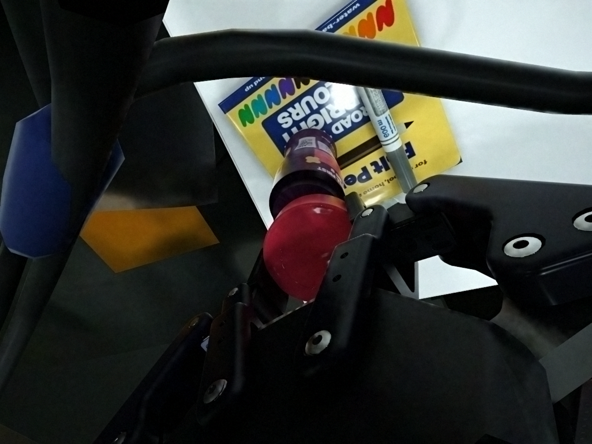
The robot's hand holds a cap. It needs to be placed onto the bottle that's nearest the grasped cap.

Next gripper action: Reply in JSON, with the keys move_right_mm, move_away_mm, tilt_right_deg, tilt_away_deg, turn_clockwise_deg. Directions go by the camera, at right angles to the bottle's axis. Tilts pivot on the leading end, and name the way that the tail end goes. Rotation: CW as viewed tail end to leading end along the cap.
{"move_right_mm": -6.9, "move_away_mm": 3.0, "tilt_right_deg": 4, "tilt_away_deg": 17, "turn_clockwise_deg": 0}
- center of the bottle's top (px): [306, 215]
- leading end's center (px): [318, 240]
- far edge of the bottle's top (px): [306, 243]
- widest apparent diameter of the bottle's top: 69 px
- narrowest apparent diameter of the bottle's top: 59 px
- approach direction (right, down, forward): [0.07, -0.55, 0.83]
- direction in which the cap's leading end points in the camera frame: [0.12, -0.28, 0.95]
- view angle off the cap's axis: 20°
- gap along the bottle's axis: 29.3 mm
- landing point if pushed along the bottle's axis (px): [318, 211]
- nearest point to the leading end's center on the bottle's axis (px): [304, 244]
